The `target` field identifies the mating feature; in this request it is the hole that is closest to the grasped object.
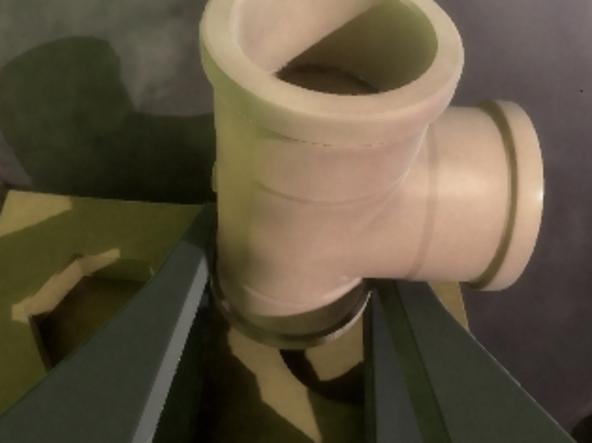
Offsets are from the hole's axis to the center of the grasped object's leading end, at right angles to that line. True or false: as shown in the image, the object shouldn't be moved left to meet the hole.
True

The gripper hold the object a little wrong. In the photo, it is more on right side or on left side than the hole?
Left side
